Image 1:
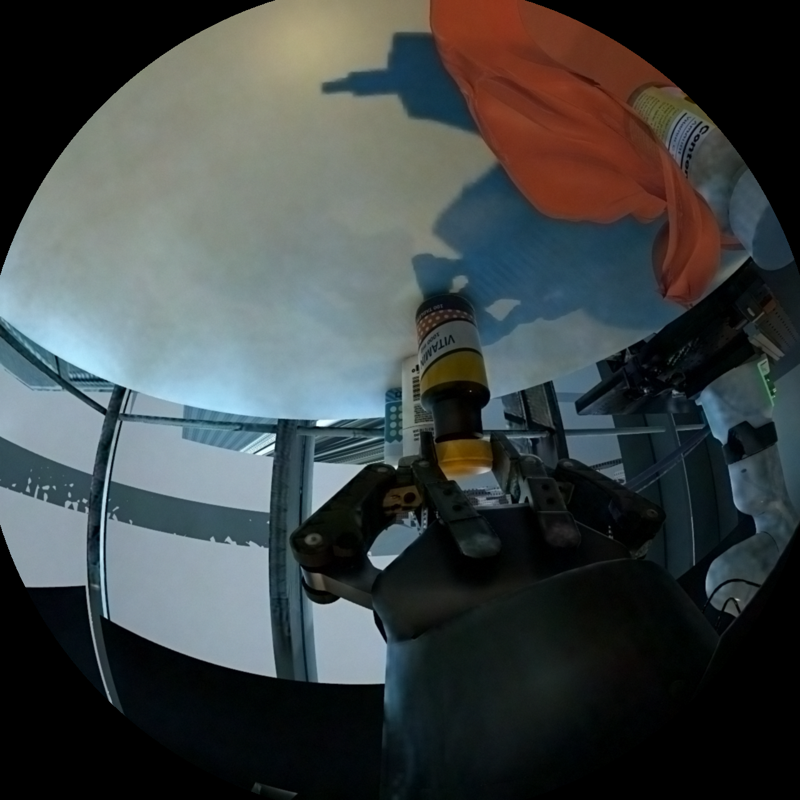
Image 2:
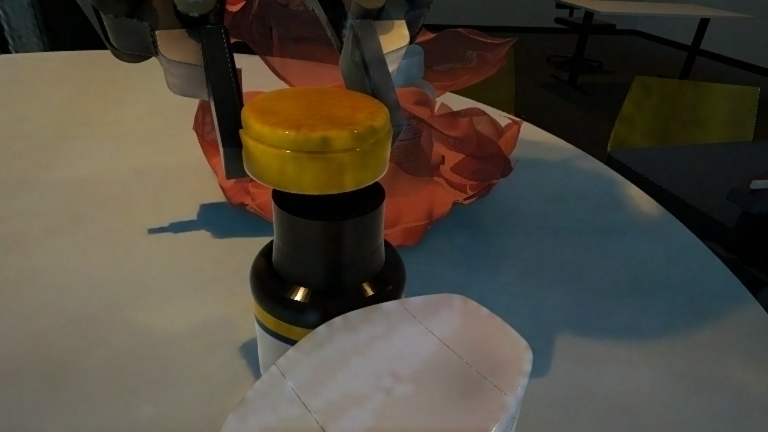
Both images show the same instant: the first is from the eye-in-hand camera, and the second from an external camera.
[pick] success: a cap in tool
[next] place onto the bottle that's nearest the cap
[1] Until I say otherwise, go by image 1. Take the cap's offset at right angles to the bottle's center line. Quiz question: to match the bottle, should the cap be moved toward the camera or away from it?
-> Away from it
